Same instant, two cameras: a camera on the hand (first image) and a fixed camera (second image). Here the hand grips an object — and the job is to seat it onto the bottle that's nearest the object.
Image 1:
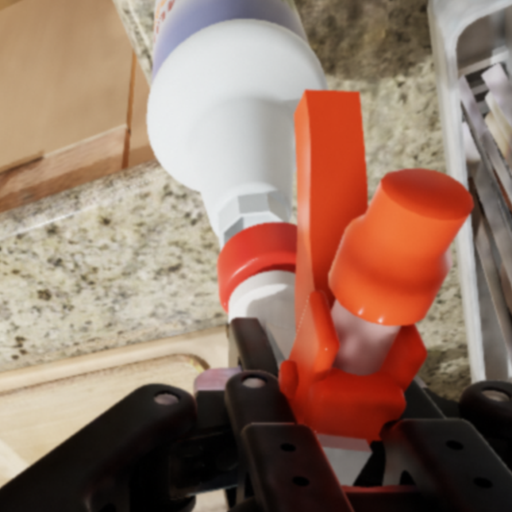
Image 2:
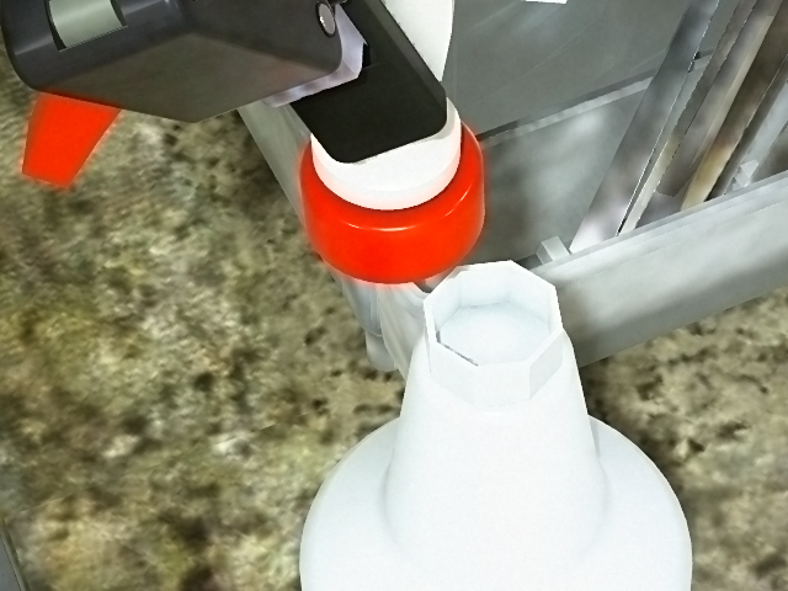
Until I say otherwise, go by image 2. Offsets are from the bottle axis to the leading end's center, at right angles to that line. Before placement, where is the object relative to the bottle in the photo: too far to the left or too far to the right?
It's too far to the left.

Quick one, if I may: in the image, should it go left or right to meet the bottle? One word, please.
right

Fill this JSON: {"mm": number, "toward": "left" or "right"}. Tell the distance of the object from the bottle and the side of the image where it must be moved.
{"mm": 17.8, "toward": "right"}
